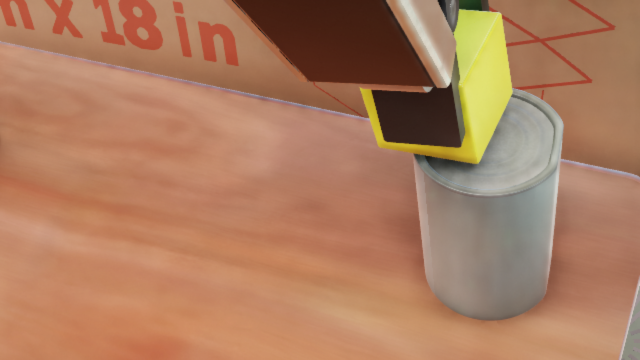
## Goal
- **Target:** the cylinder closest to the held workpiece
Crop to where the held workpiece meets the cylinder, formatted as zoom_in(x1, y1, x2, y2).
zoom_in(220, 0, 580, 360)
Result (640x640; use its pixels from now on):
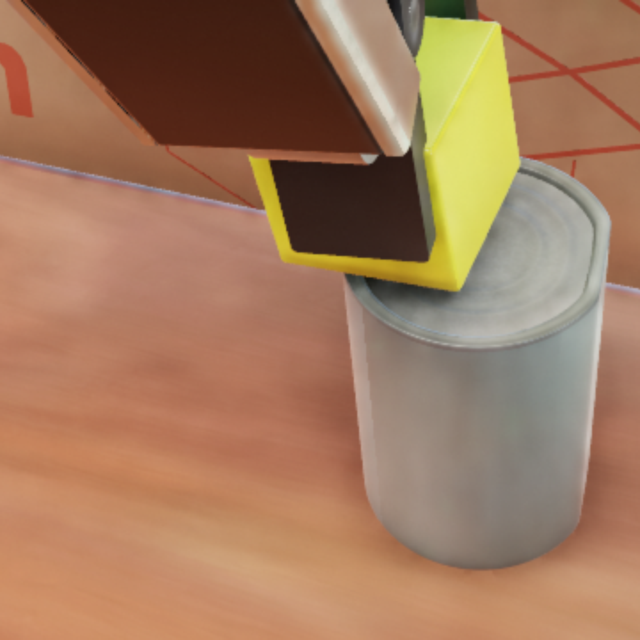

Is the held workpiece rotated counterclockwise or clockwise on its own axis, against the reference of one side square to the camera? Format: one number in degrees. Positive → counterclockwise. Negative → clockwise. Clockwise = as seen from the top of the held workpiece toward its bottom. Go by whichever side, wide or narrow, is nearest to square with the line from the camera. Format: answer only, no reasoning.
-30

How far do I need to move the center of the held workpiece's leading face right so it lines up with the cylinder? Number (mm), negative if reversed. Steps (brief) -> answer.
Bottom at (401, 214), cylinder at (476, 247)
Gap along the axis ≈ 4.8 mm
Pushed straight on, it lands at (402, 235)
Its miss has a component of 73.7 px left
Scale that way ≈ 6.33 px/mm
Offset = 73.7 / 6.33 = 11.6 mm
Answer: +11.6

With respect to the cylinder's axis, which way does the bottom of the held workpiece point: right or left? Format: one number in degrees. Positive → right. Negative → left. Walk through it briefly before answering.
Bottom at (401, 214)
10 mm back along its center line: (390, 168)
If it were straight, that would be at (398, 168)
The difference has a component of 8.0 px left
At about 6.54 px/mm, that's 8.0 / 6.54 = 1.2 mm
Its top leans asin(1.2 / 10) = 7° that way, so its bottom points right
Answer: +7

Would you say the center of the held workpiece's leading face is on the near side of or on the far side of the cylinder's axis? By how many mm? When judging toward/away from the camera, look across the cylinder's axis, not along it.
far side, 3.3 mm

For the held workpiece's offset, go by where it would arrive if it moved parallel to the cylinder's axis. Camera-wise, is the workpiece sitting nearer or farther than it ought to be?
farther

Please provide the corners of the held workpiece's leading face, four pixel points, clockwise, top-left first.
(349, 143), (522, 164), (459, 295), (280, 263)

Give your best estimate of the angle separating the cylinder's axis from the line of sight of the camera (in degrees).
44°

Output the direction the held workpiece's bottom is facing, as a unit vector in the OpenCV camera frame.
[0.27, 0.66, 0.70]
